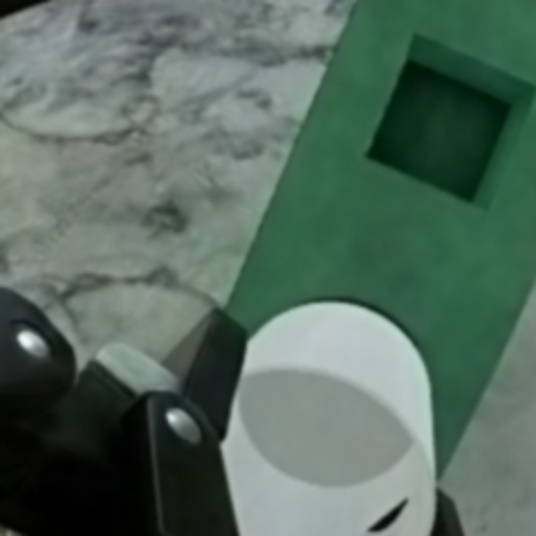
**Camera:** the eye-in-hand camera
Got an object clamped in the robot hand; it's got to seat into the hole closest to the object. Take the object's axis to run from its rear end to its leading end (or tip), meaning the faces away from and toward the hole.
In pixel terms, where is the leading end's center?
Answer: (330, 398)
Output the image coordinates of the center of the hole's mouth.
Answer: (332, 393)
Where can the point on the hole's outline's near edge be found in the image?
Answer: (347, 298)
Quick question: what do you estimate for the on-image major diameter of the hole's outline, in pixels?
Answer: 189 px
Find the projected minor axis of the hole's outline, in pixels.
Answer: 183 px
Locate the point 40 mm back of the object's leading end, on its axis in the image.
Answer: (301, 476)
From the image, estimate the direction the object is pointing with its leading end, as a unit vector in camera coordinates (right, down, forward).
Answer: [0.19, -0.14, 0.97]
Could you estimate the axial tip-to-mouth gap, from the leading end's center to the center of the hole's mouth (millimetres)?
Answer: 12 mm
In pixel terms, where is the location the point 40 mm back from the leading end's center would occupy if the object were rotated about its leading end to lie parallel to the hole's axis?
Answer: (320, 462)
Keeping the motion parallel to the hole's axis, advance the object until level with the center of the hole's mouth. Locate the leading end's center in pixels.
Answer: (332, 385)
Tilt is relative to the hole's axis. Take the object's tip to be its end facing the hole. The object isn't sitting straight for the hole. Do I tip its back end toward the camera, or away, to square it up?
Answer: Toward
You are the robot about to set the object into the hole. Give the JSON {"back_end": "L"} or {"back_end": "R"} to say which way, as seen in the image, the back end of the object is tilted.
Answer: {"back_end": "L"}
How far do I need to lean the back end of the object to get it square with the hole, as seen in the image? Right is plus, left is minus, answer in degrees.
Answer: 4°
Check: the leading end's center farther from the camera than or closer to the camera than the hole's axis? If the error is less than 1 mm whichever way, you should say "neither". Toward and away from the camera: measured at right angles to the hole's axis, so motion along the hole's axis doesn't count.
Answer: closer
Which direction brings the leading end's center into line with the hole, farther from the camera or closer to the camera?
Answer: farther
